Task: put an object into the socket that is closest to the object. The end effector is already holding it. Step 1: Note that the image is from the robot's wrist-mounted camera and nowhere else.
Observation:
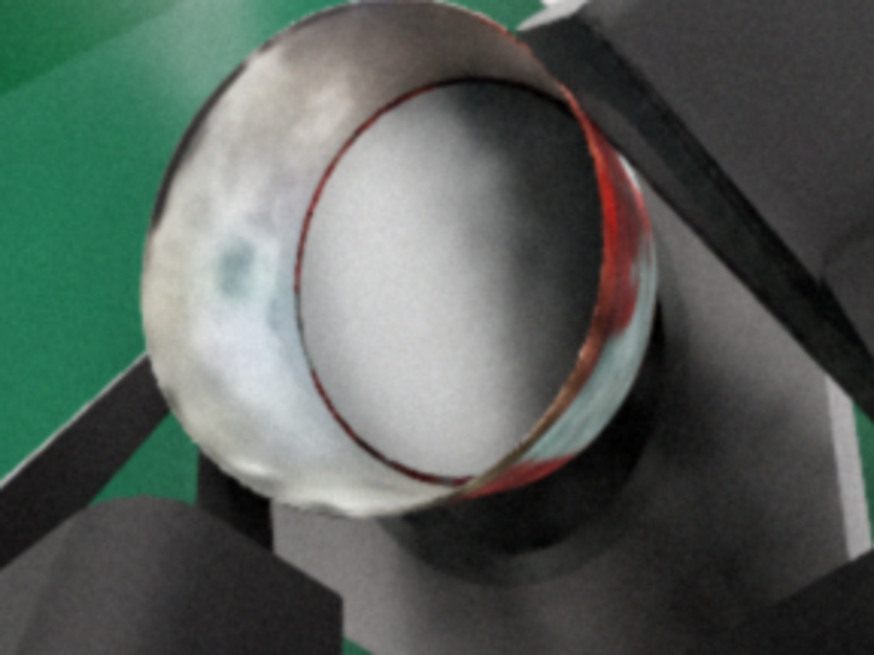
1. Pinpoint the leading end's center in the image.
(449, 253)

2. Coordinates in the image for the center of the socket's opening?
(471, 316)

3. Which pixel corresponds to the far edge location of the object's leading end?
(311, 208)

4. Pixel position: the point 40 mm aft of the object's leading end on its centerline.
(336, 208)

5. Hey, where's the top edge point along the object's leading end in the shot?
(502, 74)

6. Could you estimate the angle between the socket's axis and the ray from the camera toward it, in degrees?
34°

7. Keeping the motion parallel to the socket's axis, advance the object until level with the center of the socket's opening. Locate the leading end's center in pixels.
(488, 269)

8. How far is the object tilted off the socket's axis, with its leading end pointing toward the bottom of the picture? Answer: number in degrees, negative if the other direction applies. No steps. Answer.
-1

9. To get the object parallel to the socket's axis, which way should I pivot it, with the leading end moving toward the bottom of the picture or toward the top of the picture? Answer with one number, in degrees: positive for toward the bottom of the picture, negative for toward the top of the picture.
1

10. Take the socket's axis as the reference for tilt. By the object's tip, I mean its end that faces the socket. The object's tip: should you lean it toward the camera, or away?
toward

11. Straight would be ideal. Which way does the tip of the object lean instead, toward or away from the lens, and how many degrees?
Away from the lens, 7°

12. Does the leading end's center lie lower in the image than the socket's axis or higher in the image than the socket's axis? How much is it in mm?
Higher, 10.9 mm

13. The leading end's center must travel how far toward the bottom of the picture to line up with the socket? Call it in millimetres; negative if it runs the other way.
10.9

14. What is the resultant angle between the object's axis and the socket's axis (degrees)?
8°
